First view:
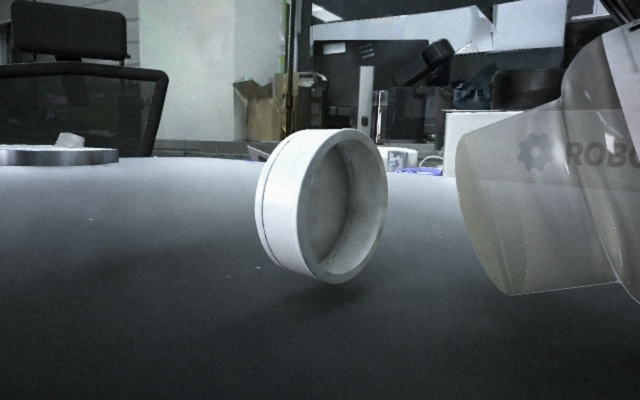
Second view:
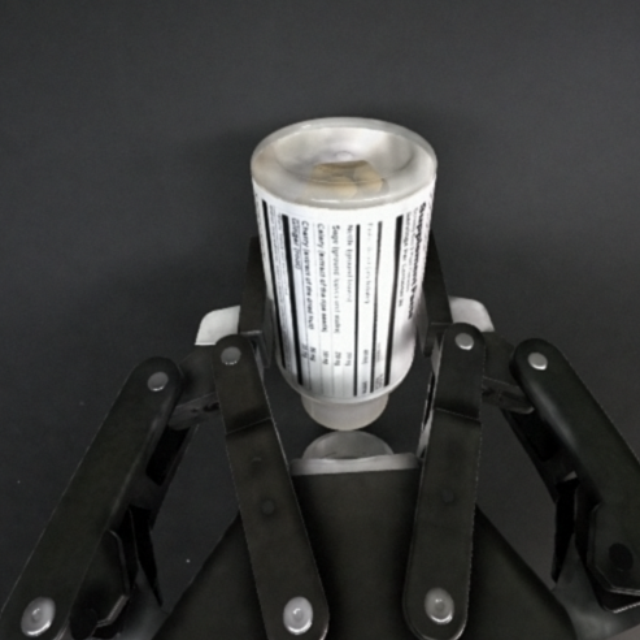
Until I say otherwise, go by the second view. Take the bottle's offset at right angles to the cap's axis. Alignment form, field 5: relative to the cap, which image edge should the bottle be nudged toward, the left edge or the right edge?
Right edge
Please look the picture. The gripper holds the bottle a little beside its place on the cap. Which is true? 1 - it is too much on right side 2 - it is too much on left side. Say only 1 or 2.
2
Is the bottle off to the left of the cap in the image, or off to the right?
It's off to the left.
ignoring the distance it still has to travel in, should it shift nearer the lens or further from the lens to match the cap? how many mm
further from the lens, 3 mm
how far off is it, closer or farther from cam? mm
closer, 3 mm
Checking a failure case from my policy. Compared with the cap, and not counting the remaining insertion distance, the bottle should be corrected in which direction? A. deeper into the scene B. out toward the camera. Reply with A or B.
A
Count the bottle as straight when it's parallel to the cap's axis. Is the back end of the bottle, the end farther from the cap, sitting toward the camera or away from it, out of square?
Toward the camera
